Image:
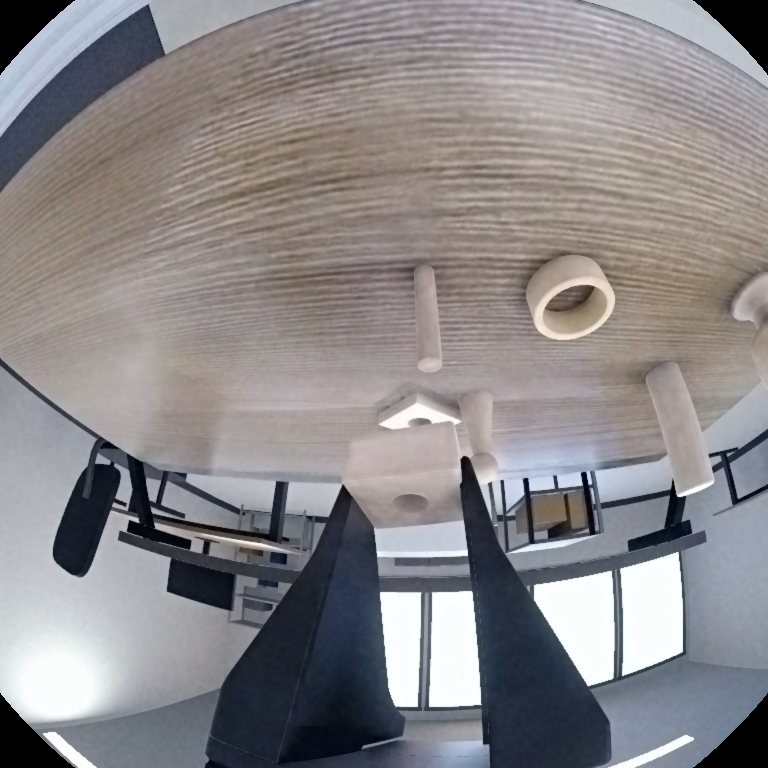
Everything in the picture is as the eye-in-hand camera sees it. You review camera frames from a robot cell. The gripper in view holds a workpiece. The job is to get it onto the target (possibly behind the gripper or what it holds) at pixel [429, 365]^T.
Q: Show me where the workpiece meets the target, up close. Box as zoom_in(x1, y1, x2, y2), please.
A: zoom_in(260, 280, 510, 530)
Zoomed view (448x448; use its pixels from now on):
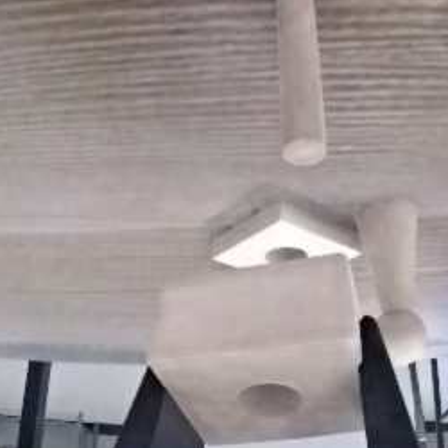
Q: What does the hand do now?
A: Swing the workpiece's back end 18° farther from the camera, pivoting on its leading end. Shift the workpiece 6.5 mm right and 2.5 mm closer to the camera. Then guide it straight on.
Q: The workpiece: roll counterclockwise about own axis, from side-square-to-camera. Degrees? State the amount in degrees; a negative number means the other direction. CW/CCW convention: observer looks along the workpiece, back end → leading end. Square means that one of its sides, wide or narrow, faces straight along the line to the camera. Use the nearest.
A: 14
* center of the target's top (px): x=304, y=153
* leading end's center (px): x=271, y=320
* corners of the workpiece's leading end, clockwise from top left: x=156, y=278, x=347, y=248, x=370, y=354, x=211, y=375
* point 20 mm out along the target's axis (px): x=308, y=248
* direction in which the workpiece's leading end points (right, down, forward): [0.07, -0.64, 0.76]
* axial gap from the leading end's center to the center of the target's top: 32.1 mm
